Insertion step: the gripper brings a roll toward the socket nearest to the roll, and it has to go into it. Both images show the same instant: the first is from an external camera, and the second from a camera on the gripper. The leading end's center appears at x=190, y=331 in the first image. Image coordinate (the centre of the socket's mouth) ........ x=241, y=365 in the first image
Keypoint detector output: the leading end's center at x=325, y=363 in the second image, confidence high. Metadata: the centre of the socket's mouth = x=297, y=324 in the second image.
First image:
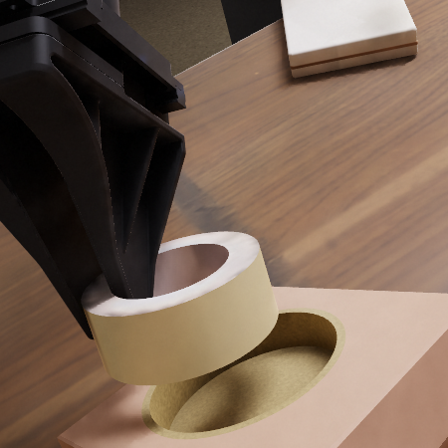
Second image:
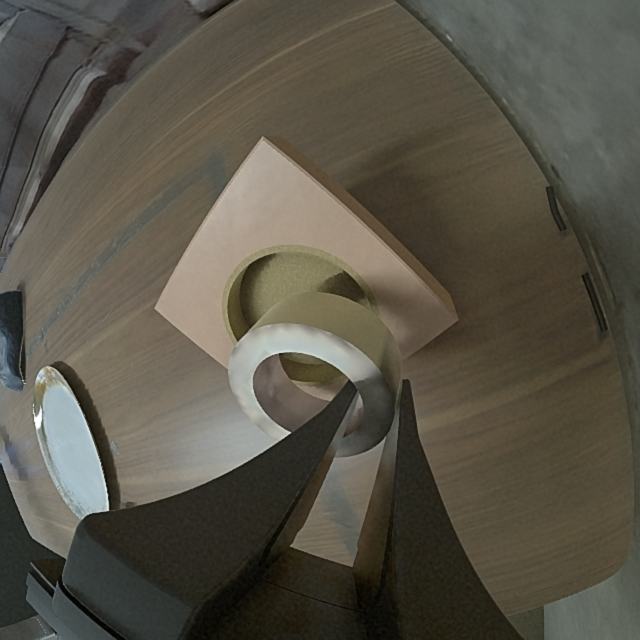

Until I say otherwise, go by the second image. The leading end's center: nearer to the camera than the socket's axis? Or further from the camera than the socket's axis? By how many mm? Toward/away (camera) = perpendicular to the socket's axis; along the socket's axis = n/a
4.5 mm further
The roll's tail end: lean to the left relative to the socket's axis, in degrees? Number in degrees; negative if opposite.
+8
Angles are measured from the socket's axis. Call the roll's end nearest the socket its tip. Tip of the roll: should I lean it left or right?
Left.
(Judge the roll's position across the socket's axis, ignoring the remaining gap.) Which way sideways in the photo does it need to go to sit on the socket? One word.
left
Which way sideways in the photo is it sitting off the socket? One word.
right
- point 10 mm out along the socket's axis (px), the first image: x=230, y=342
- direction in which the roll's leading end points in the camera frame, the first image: [0.29, 0.94, 0.19]
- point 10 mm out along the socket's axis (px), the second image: x=291, y=335
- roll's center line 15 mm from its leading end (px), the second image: x=314, y=383
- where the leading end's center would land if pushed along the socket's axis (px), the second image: x=330, y=344
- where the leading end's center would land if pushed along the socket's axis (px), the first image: x=205, y=364
